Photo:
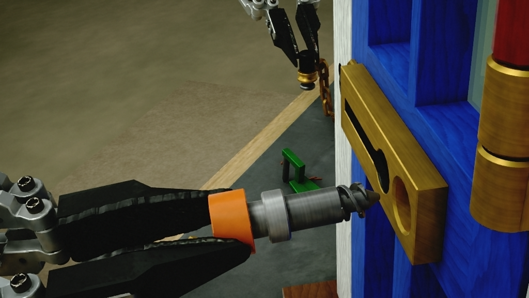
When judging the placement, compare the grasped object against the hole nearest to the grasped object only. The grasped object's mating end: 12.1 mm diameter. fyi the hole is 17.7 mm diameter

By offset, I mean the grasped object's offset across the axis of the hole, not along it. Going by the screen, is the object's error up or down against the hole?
The error is up on the screen.
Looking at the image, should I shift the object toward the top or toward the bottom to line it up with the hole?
Shift it toward the bottom of the image.
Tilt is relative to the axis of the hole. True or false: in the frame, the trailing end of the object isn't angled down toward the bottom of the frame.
False
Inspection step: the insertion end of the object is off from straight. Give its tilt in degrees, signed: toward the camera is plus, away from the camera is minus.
2°
